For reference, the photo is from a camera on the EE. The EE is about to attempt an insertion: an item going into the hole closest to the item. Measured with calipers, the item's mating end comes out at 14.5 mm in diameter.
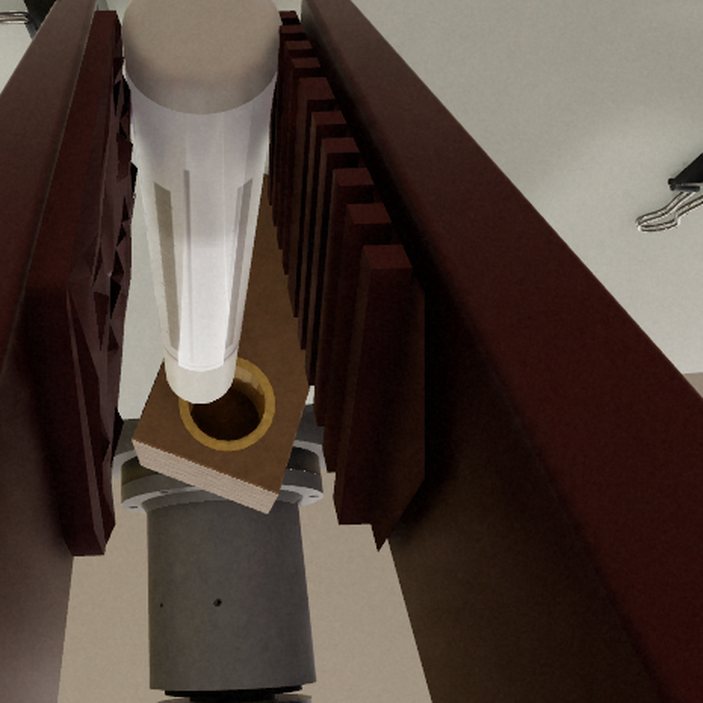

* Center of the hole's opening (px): (226, 401)
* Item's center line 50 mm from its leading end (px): (200, 274)
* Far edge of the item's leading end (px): (202, 337)
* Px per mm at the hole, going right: 4.2
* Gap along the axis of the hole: 22.9 mm
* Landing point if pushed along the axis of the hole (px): (200, 399)
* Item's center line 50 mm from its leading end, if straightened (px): (199, 271)
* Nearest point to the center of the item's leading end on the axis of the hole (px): (230, 372)
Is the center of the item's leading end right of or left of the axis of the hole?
Left
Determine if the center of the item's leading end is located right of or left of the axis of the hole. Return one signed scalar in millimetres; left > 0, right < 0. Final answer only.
6.3
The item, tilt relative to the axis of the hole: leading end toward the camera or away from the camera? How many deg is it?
Away, 0.6°
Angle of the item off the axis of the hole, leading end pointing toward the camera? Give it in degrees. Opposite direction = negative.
-0.6
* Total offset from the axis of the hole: 6.3 mm
